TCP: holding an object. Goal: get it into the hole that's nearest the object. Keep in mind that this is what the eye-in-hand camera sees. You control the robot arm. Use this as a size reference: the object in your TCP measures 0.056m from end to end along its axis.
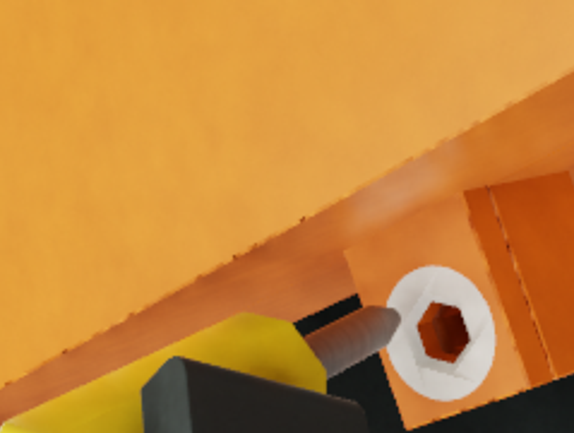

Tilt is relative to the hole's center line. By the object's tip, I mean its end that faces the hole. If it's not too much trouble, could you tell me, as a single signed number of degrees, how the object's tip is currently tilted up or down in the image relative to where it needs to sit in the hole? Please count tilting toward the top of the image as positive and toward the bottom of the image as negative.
+7.6°

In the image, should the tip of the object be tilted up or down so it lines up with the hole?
down

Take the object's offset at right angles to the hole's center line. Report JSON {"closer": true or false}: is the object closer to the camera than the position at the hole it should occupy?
{"closer": false}

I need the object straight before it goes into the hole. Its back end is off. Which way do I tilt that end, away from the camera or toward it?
Away from the camera.

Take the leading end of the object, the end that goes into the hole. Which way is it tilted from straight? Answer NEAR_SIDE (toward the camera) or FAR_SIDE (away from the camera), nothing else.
FAR_SIDE

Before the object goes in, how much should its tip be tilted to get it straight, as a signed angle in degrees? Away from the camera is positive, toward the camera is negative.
-3.6°

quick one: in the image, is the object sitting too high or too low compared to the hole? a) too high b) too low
a

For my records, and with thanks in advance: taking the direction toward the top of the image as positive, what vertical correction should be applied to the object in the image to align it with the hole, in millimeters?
-3.2 mm
